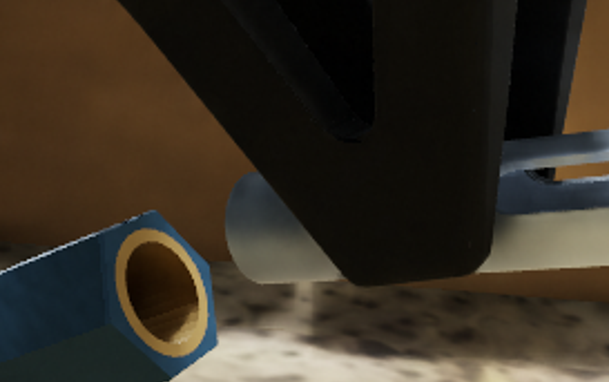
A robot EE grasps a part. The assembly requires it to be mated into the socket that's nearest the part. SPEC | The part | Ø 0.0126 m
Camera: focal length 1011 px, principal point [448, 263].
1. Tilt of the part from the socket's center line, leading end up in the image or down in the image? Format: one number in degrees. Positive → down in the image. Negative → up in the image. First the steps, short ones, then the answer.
Leading end at [262, 227]
30 mm back along its center line: [507, 206]
If it were straight, that would be at [505, 136]
The difference has a component of 66.2 px down in the image
At about 10.17 px/mm, that's 66.2 / 10.17 = 6.5 mm
Its back end leans asin(6.5 / 30) = 13° that way, so its leading end points up in the image
Final answer: -13
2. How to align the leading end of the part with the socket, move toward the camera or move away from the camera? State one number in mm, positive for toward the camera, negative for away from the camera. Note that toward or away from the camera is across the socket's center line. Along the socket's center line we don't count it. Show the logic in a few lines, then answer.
Leading end at [262, 227], socket at [164, 292]
Gap along the axis ≈ 20.0 mm
Pushed straight in, it lands at [126, 278]
Its miss has a component of 30.3 px toward the camera
Scale that way ≈ 5.32 px/mm
Offset = 30.3 / 5.32 = 5.7 mm
Final answer: -5.7
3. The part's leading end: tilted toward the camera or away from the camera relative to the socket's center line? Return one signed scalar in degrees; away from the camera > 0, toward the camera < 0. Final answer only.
+8
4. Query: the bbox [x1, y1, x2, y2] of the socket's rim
[125, 241, 199, 343]
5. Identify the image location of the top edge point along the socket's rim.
[144, 242]
